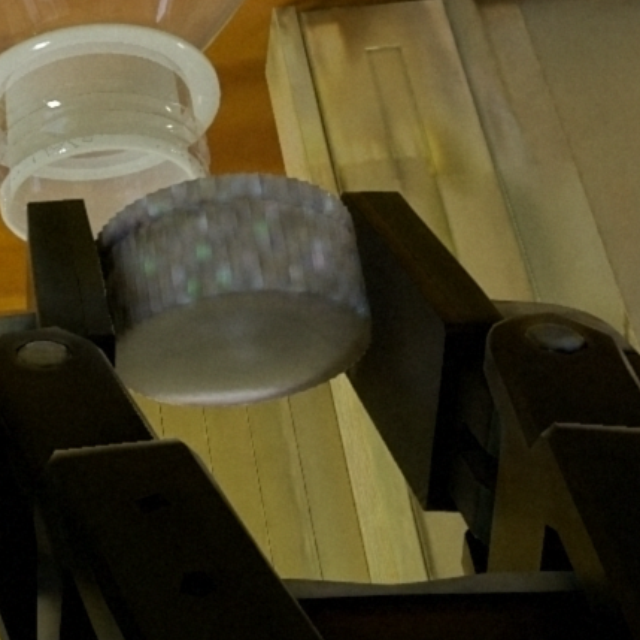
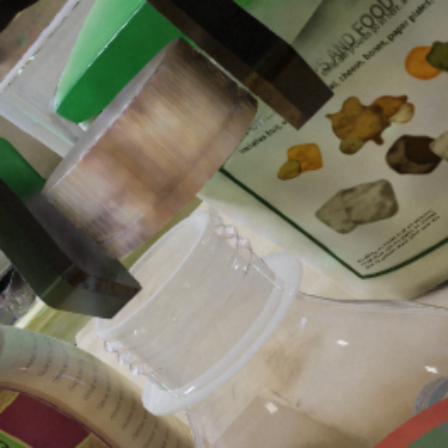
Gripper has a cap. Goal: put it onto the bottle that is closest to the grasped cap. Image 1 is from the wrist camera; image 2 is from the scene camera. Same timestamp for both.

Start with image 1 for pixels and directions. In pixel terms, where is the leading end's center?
[220, 242]
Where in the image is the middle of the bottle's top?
[103, 202]
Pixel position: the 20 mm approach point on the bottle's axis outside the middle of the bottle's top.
[119, 353]
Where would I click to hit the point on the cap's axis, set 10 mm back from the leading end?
[232, 317]
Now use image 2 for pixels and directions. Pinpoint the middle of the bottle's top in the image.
[149, 272]
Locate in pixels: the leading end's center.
[181, 181]
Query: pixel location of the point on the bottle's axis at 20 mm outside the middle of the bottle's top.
[50, 187]
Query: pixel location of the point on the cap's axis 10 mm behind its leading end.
[130, 136]
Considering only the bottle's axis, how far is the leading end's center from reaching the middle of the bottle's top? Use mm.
6 mm
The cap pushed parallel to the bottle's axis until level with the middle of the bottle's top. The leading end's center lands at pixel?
[212, 208]
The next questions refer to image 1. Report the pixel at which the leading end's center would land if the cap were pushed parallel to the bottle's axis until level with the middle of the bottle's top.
[213, 197]
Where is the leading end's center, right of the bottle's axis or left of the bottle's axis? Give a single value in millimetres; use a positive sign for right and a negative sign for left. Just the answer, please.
13
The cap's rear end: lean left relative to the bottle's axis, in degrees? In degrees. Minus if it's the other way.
0
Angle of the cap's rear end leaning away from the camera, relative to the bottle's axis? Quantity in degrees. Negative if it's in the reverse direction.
0
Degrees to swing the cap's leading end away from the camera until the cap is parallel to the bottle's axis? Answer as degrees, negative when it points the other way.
0
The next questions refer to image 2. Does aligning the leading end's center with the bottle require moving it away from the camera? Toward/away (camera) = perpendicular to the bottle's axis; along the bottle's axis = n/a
Yes
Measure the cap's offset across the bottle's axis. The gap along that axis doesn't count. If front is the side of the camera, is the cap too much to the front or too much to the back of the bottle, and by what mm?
Too much to the front, 2 mm.
